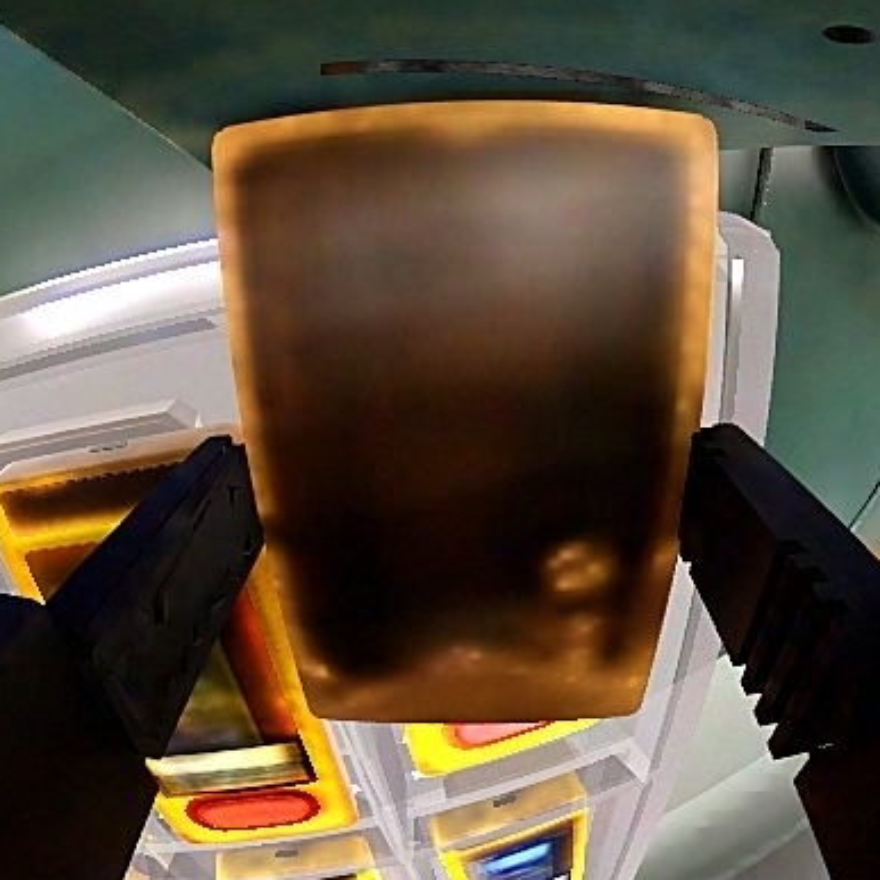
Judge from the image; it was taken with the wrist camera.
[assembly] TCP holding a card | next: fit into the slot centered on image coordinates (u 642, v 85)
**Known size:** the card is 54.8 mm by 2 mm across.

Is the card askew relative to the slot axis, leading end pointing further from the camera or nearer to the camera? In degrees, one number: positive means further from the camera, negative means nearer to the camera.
1
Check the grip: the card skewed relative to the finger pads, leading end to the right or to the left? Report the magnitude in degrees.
0°
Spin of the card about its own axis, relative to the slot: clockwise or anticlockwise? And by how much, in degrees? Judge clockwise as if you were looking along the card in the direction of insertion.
Anticlockwise, 17°
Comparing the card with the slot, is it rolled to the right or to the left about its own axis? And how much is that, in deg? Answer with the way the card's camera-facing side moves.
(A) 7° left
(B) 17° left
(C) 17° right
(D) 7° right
B
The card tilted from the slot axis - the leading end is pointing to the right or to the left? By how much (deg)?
Right, 1°
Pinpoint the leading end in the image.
(463, 102)
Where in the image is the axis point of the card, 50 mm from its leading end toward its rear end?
(473, 531)
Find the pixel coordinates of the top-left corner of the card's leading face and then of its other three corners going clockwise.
(212, 129), (714, 116), (707, 119), (220, 131)
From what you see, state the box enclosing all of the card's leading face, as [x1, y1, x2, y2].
[212, 116, 714, 131]
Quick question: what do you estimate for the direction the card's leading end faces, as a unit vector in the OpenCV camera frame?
[-0.03, -0.92, -0.39]
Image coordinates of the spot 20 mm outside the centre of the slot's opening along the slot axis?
(646, 273)
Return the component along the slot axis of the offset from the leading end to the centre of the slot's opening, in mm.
2 mm
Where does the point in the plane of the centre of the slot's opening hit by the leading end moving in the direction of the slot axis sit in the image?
(462, 88)
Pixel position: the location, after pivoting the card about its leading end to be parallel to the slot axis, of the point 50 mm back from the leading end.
(481, 529)
